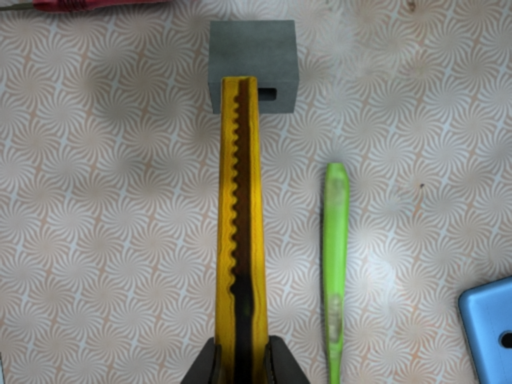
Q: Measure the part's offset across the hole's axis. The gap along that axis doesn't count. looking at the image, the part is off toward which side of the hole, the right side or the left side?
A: the left side

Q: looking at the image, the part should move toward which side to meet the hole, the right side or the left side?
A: the right side

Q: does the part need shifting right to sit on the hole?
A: yes

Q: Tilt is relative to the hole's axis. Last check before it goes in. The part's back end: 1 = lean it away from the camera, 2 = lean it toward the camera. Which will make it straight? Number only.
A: 1

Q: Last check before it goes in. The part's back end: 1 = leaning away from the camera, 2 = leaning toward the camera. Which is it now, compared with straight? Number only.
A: 2

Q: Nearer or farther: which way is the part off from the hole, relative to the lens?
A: Nearer
